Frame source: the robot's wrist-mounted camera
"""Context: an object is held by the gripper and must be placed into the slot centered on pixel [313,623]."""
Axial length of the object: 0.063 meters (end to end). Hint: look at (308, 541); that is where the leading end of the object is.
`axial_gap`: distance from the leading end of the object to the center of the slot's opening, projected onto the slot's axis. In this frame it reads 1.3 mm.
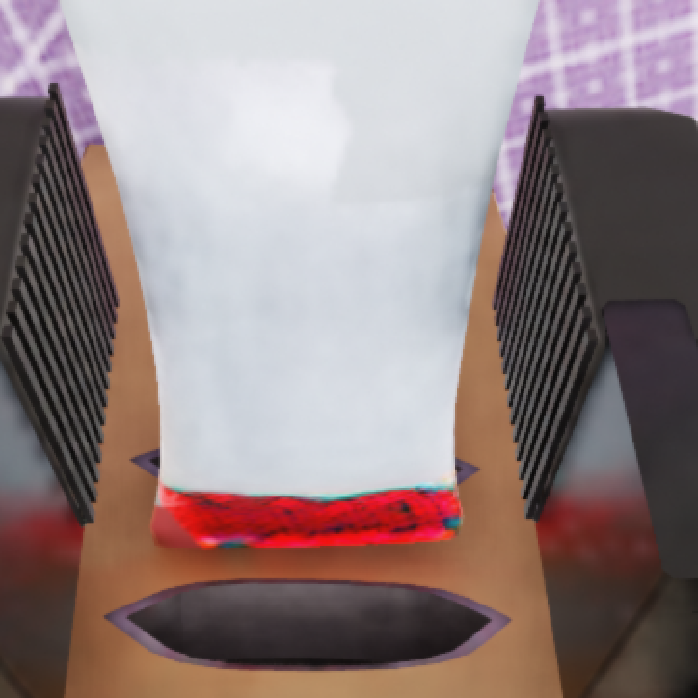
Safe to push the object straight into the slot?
Not yet. Swing the object's back end 3° to the right and 10° away from the viewer, pivoting on its leading end. Move the object 0.81 cm toward the viewer. Then push it straight in.
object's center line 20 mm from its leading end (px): (305, 396)
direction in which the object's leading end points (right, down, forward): [-0.04, 0.58, 0.81]
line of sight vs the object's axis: 33°
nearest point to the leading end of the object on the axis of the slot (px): (314, 613)
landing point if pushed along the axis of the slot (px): (307, 551)
